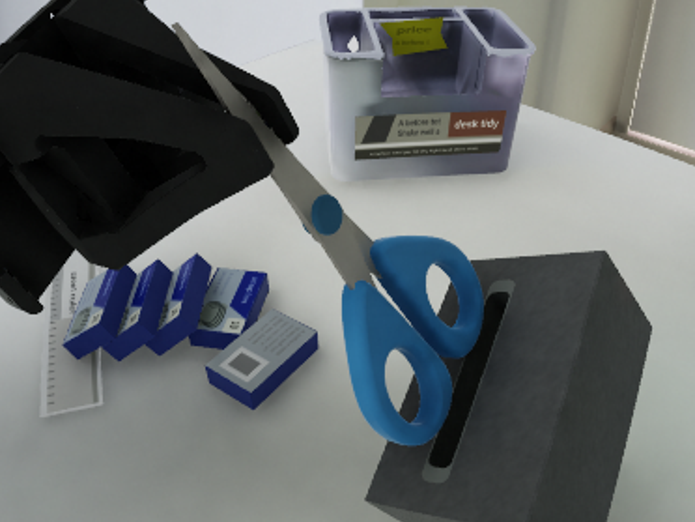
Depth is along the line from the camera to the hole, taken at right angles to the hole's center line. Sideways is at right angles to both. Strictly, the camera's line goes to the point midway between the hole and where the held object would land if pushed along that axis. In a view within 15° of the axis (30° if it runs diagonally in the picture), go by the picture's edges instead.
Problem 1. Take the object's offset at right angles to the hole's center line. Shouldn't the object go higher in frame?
Yes
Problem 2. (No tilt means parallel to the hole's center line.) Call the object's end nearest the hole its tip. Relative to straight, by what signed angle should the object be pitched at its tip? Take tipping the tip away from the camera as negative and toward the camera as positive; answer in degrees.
+2°
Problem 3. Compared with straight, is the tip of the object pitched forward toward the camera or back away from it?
The tip is pitched back away from the camera.
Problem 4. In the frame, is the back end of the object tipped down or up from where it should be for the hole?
up
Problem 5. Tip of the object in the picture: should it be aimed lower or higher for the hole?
higher
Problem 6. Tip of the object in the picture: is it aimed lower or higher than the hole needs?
lower
